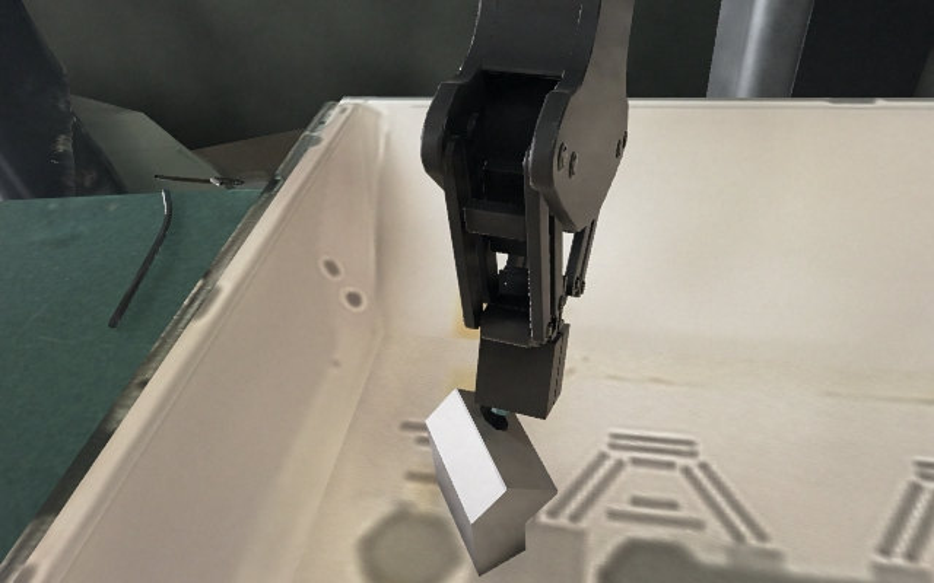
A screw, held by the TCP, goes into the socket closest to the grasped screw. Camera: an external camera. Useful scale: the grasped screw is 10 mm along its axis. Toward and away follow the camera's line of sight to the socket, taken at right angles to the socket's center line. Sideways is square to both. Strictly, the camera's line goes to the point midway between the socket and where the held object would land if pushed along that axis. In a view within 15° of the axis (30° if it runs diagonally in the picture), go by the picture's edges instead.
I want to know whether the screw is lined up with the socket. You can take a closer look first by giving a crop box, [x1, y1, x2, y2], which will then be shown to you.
[430, 330, 580, 480]
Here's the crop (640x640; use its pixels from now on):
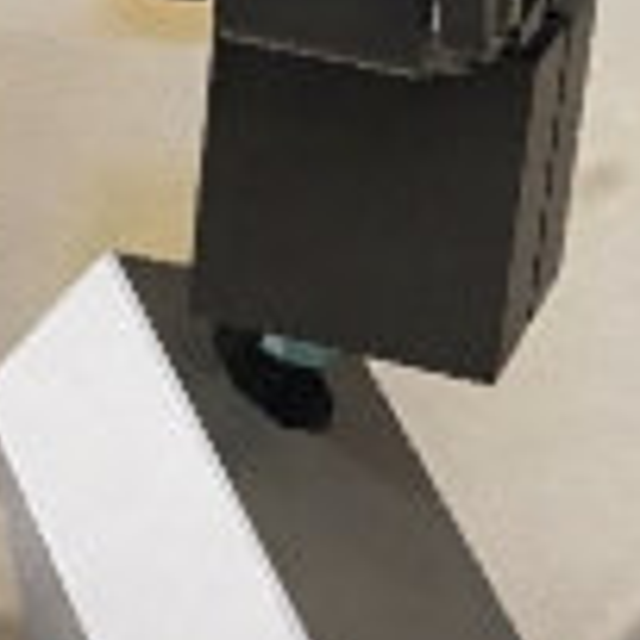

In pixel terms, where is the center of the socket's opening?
(274, 371)

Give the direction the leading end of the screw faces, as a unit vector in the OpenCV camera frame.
[-0.19, 0.95, 0.24]

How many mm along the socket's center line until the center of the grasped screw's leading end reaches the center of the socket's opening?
2.2 mm

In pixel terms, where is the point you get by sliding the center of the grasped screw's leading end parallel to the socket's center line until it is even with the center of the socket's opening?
(276, 377)

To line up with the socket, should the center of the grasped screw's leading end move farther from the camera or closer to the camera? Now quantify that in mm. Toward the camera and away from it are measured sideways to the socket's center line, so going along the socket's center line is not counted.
farther, 0.3 mm

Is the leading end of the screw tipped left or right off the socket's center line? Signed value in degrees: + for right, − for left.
+28.4

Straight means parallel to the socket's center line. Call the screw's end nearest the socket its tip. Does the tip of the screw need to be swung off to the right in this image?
No.
